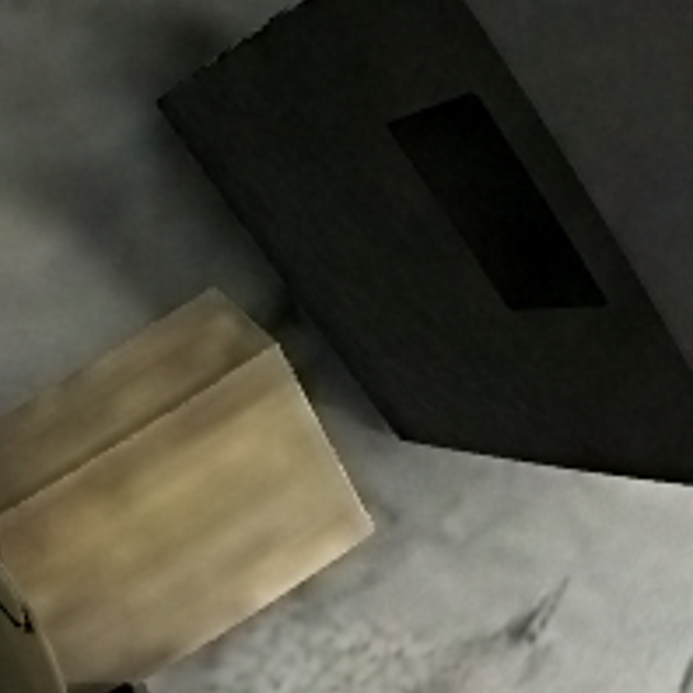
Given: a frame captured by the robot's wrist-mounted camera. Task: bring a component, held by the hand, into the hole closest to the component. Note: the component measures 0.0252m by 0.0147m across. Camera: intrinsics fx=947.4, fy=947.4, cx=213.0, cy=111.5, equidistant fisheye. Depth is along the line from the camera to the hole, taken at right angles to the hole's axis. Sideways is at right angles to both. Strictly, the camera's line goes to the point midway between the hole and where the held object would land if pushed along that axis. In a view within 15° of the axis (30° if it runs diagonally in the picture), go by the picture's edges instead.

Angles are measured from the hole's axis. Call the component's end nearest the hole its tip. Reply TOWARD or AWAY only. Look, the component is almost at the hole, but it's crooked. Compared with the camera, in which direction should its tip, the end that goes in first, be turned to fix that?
AWAY
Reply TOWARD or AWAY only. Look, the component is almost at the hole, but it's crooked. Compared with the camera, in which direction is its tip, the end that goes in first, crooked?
TOWARD
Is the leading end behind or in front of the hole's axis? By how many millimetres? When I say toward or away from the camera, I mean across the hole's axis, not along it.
In front, 2 mm
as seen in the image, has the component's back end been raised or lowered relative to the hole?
it's been raised.
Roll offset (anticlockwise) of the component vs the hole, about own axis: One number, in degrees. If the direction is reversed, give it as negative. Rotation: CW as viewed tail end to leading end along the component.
-17.6
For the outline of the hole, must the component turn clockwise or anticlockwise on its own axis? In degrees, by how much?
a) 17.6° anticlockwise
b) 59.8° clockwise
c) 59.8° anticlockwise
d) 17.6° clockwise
a
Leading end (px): [296, 410]
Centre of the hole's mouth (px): [494, 211]
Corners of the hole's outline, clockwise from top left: [384, 123], [474, 90], [609, 305], [509, 310]
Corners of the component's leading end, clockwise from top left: [213, 283], [278, 341], [377, 532], [310, 462]
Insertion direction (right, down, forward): [0.73, -0.55, 0.41]
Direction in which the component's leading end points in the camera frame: [0.84, -0.49, 0.24]
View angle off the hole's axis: 56.9°
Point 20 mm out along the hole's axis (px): [377, 329]
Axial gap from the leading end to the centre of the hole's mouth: 33 mm
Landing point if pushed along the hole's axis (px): [502, 208]
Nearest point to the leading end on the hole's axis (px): [290, 411]
